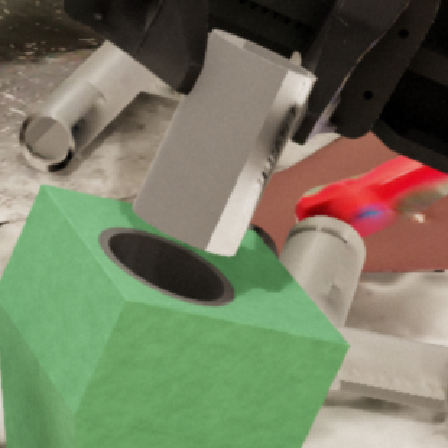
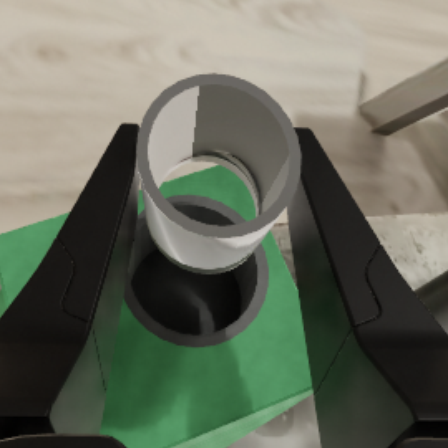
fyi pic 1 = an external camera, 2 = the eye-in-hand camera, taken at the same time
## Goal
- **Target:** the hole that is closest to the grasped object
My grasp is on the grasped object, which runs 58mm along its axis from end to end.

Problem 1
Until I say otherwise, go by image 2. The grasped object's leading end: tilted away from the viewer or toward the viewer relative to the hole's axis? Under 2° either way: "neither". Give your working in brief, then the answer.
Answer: If it were straight, the grasped object would be seen about 22° from end-on
It's seen about 12° from end-on
Its tail end leans 22 - 12 = 10° toward the viewer, so its leading end points away from the viewer
Answer: away
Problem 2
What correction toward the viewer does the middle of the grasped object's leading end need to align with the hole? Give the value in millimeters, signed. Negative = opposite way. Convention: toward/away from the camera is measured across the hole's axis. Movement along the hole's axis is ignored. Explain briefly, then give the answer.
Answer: Image 2: leading end at (204, 212), hole at (192, 267)
Image 1: leading end at (183, 231), hole at (167, 266)
Let g be the gap along the axis, d the offset away from image 2's camera, and s the offset to the right in image 2
s ≈ -0.5 mm
In image 2 it looks 15.4 mm out along the axis: 0.3 g + 0.95 d = 15.4
In image 1 it looks 11.2 mm out along the axis: 0.94 g - 0.34 d + 0.01 s = 11.2
Solving: g = 16.0 mm, d = 11.2 mm
Answer: 11.2
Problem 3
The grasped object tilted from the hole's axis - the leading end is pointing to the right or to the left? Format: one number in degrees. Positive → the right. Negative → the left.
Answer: 0
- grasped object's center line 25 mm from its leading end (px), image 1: (218, 155)
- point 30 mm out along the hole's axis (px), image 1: (206, 179)
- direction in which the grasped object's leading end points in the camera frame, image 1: [-0.41, 0.90, 0.15]
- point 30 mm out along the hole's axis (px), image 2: (201, 232)
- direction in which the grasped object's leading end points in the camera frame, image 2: [-0.05, 0.30, 0.95]
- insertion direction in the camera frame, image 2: [-0.09, 0.45, 0.89]
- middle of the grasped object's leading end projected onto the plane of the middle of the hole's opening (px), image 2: (199, 232)
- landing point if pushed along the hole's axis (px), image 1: (162, 278)
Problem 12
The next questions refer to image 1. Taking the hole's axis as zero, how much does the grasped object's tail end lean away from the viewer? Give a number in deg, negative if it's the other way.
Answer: 10
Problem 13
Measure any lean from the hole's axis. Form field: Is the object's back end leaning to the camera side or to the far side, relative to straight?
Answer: The back end leans 10° to the far side.
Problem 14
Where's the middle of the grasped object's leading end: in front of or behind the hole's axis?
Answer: in front
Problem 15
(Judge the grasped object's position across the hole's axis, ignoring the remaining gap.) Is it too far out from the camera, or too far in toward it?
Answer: Too far in toward the camera, 11.1 mm.
